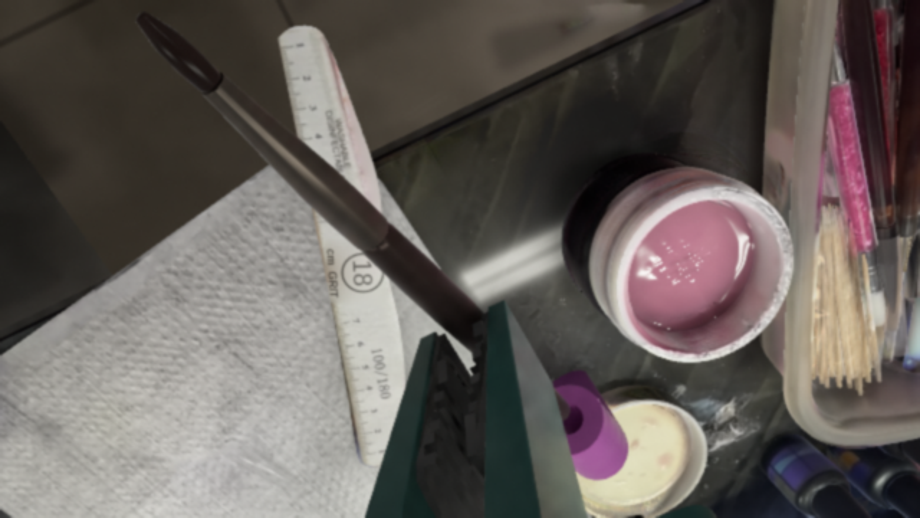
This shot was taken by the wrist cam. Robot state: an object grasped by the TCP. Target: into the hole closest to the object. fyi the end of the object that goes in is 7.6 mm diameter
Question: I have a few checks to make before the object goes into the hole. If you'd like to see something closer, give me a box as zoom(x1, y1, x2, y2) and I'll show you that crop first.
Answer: zoom(490, 340, 640, 490)
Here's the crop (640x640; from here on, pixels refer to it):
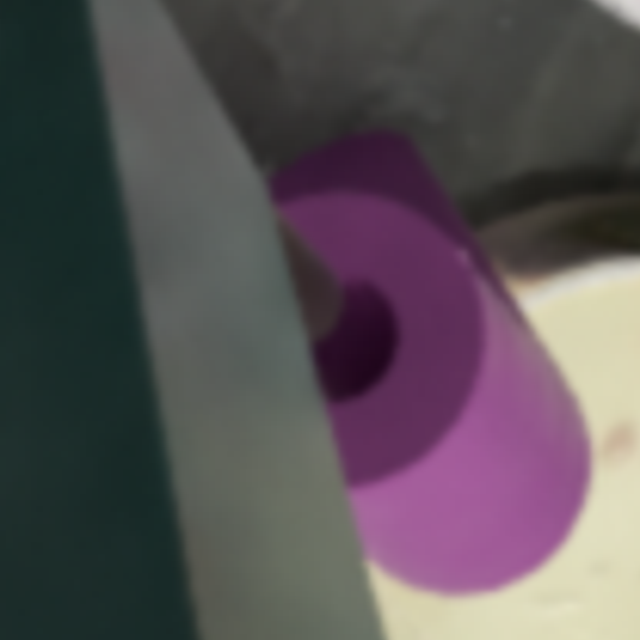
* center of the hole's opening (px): (333, 336)
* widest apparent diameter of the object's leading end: 86 px
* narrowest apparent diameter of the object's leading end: 81 px
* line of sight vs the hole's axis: 23 degrees
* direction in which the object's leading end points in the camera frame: [0.43, 0.48, 0.77]
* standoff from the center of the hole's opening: 11.1 mm
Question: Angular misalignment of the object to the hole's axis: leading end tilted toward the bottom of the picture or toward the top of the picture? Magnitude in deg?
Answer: Hard to tell from this view: probably between 21 degrees up and 14 degrees down. I'd look again from closer, or from another side.
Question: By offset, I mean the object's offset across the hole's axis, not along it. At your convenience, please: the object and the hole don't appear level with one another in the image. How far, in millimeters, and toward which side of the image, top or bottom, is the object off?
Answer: Toward the bottom, 1.4 mm
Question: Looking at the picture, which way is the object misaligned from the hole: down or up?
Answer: Down
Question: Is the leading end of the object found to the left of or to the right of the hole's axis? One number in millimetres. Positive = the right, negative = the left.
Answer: 1.3
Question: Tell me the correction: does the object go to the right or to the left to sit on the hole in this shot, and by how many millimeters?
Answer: To the left, 1.3 millimeters
